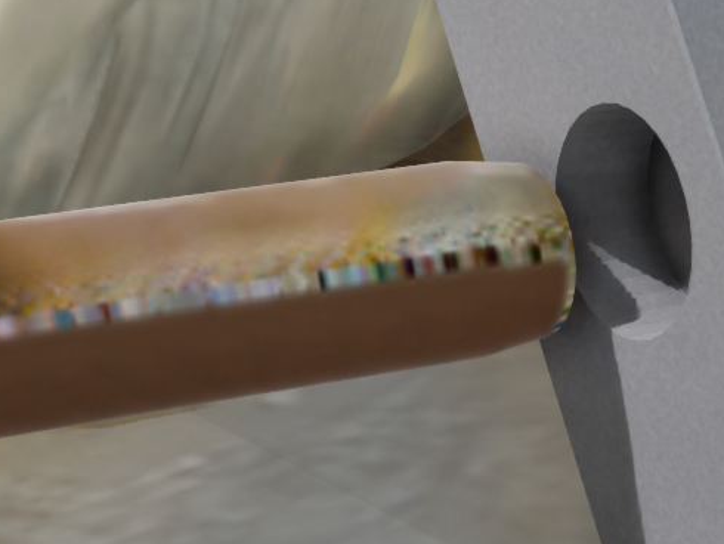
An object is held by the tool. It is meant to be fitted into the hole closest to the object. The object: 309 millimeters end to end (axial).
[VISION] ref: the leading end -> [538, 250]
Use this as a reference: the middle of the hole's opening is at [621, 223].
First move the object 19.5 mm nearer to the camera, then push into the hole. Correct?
Yes. It's already straight, so go ahead.
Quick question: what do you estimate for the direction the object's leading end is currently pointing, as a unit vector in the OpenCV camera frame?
[0.89, -0.13, 0.44]
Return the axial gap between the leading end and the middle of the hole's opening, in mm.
1.5 mm
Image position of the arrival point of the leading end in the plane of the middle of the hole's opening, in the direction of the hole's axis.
[548, 248]
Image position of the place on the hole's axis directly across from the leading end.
[611, 225]
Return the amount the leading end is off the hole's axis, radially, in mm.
19.6 mm
